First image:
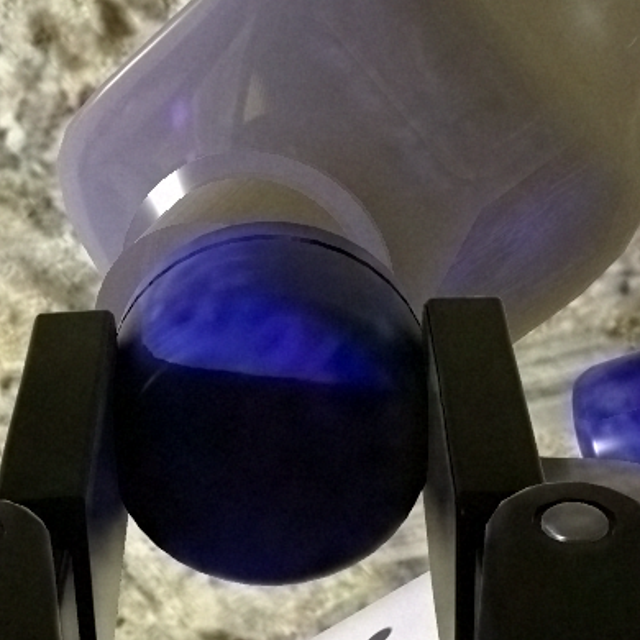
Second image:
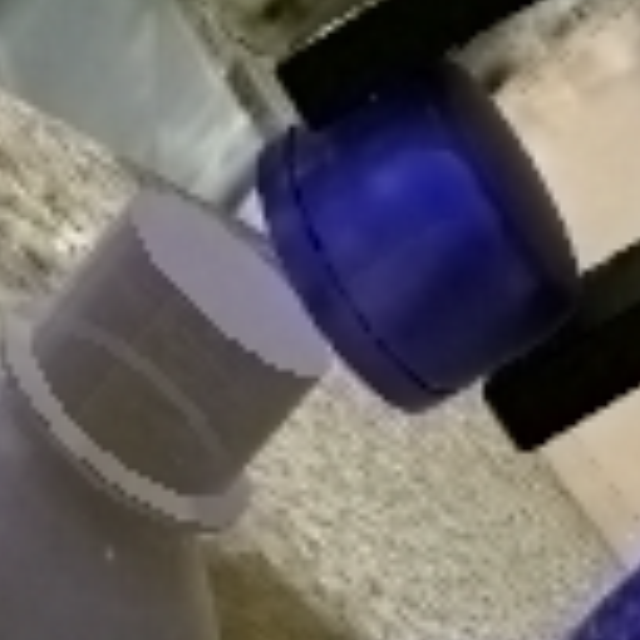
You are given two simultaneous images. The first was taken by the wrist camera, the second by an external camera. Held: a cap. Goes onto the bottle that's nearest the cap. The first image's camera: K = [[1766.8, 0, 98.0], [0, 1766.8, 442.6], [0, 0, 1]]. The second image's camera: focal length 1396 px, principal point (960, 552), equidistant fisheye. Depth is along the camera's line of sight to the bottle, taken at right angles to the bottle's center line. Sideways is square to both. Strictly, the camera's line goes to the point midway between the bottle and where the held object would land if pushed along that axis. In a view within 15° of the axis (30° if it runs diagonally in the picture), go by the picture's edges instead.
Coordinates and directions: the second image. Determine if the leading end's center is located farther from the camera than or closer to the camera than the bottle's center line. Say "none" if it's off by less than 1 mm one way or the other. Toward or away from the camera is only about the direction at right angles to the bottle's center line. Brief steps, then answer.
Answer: The second image: leading end at (348, 275), bottle at (233, 281)
The first image: leading end at (268, 363), bottle at (210, 341)
Let g be the gap along the axis, d the offset away from the second image's camera, and s the offset downward in the second image
s ≈ 8.2 mm
In the second image it looks 7.8 mm out along the axis: 0.95 g + 0.3 d - 0.01 s = 7.8
In the first image it looks -1.8 mm out along the axis: 0.46 g - 0.74 d - 0.49 s = -1.8
Solving: g = 7.7 mm, d = 1.8 mm
=> Farther
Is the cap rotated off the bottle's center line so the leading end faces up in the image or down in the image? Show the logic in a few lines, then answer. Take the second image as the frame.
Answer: Leading end at (348, 275)
10 mm back along its center line: (433, 222)
If it were straight, that would be at (418, 200)
The difference has a component of 25.4 px down in the image
At about 10.26 px/mm, that's 25.4 / 10.26 = 2.5 mm
Its rear end leans asin(2.5 / 10) = 14° that way, so its leading end points up in the image
=> Up
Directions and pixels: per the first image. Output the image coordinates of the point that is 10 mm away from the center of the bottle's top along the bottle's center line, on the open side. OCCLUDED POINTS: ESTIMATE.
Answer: (182, 377)
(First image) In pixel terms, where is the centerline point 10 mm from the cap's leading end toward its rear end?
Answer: (268, 413)
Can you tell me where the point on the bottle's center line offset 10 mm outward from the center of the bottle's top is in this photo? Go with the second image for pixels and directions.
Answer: (300, 204)
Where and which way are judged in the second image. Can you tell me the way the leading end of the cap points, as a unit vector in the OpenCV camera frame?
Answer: [-0.88, 0.46, 0.03]
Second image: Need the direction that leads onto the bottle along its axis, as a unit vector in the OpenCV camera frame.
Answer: [-0.73, 0.68, 0.07]
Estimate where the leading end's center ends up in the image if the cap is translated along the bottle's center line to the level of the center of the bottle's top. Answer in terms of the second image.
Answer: (297, 333)
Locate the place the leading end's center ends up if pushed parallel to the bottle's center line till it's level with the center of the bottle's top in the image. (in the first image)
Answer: (287, 335)
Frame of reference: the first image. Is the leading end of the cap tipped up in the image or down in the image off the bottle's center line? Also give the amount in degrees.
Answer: 5 degrees up
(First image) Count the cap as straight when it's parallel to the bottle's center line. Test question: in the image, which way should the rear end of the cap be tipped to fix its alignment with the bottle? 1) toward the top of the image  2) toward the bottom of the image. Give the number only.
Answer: 1
